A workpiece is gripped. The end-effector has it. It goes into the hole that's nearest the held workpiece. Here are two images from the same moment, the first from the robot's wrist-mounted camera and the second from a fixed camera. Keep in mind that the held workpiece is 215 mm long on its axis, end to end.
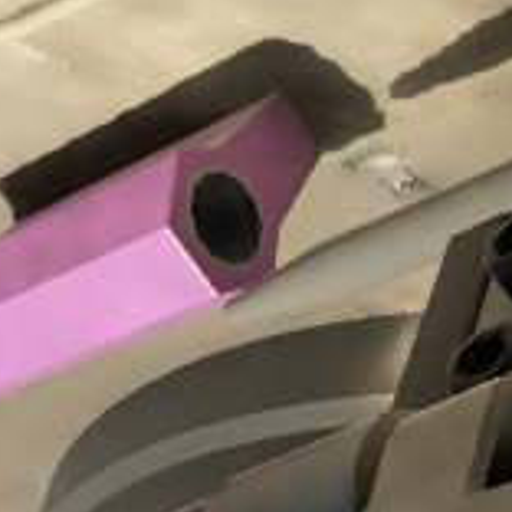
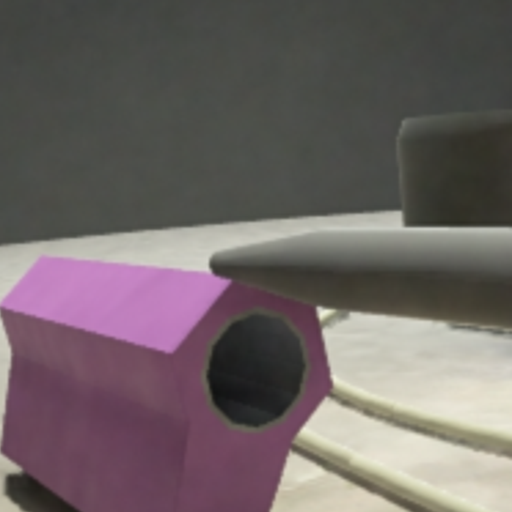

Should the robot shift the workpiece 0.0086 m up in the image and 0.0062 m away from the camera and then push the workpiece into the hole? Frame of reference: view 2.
No. That move goes the wrong way. Move the workpiece 0.0086 m down in the image and 0.0062 m away from the camera. Then slide it straight in.
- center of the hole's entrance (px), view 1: (226, 217)
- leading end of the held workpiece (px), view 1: (232, 312)
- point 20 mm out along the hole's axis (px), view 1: (364, 155)
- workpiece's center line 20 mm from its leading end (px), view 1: (371, 254)
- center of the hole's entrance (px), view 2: (257, 370)
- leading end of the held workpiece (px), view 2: (220, 263)
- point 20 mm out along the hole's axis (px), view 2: (401, 410)
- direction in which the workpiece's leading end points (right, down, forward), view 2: [-0.42, -0.14, 0.90]
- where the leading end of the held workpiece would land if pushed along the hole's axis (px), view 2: (215, 263)
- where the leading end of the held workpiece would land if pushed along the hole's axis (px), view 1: (226, 314)
